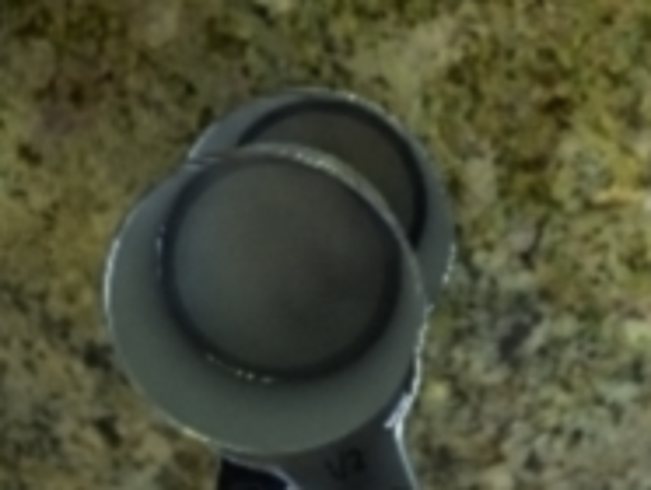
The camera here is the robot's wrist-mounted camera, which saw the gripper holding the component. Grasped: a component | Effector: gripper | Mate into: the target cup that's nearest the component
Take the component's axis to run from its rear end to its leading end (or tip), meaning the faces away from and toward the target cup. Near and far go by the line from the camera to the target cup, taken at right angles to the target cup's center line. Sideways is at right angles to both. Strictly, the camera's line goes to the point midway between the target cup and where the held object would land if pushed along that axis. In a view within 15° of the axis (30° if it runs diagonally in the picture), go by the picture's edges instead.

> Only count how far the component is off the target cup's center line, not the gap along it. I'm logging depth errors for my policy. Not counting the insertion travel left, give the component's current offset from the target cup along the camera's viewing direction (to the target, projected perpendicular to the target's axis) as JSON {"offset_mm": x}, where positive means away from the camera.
{"offset_mm": 4.3}
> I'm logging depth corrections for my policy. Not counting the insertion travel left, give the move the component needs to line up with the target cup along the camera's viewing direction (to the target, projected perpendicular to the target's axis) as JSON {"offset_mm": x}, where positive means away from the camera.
{"offset_mm": -4.3}
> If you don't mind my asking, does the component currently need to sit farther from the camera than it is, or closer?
closer
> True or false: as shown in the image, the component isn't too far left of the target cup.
False
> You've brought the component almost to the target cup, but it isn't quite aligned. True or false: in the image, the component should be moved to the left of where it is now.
False
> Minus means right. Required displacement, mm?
-3.7 mm
